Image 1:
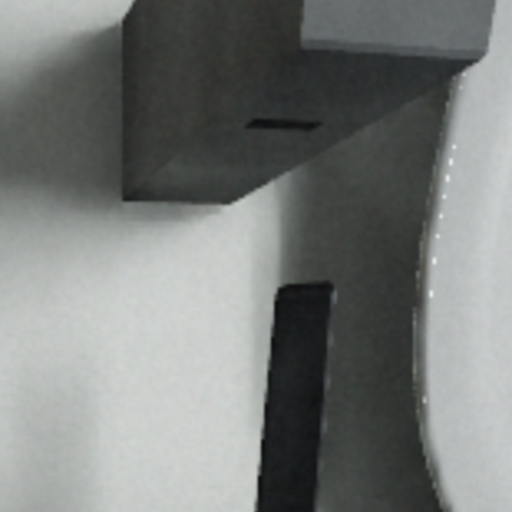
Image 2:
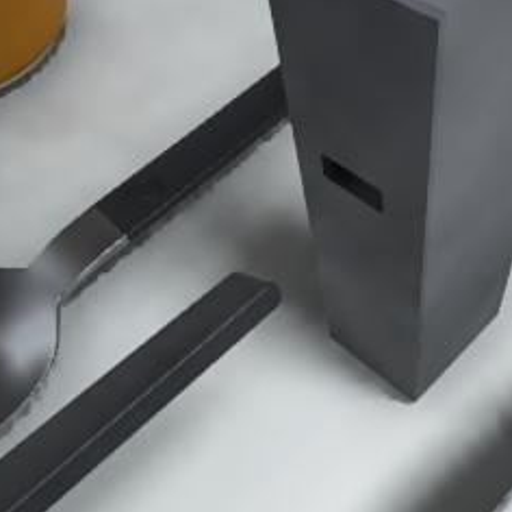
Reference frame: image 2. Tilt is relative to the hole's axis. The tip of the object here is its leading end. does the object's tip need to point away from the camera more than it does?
no
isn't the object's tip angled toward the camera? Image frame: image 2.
no
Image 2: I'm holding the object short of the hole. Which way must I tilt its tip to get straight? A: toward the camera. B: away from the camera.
A
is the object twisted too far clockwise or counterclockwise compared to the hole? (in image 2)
counterclockwise
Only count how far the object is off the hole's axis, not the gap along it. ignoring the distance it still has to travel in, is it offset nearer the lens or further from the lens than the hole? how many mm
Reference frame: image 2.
nearer the lens, 5.1 mm
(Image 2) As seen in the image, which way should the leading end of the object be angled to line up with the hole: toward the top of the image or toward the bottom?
top
